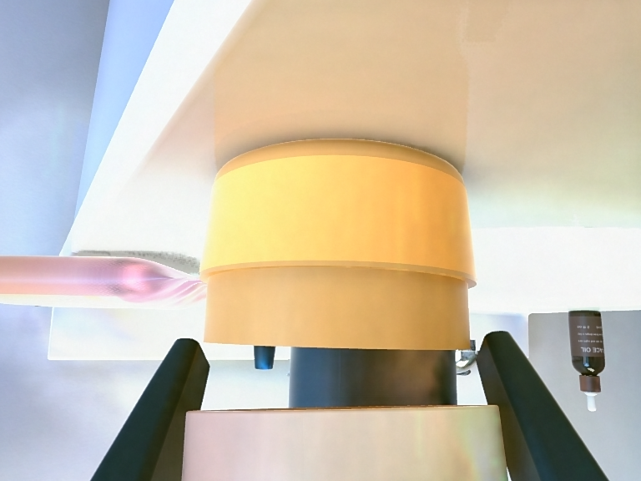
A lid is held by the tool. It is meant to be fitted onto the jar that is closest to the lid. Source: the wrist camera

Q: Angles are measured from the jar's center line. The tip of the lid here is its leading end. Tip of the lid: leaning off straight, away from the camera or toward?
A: Away
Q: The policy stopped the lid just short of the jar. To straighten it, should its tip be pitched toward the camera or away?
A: Its tip should be pitched toward the camera.
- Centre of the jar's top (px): [335, 345]
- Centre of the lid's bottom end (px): [340, 407]
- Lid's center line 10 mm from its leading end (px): [342, 452]
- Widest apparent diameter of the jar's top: 267 px
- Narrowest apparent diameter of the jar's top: 5 px
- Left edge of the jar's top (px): [206, 341]
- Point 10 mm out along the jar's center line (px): [334, 386]
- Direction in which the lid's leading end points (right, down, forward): [-0.02, -0.95, 0.33]
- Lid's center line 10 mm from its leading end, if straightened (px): [340, 451]
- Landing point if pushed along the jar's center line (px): [341, 345]
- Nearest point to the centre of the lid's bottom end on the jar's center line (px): [334, 406]
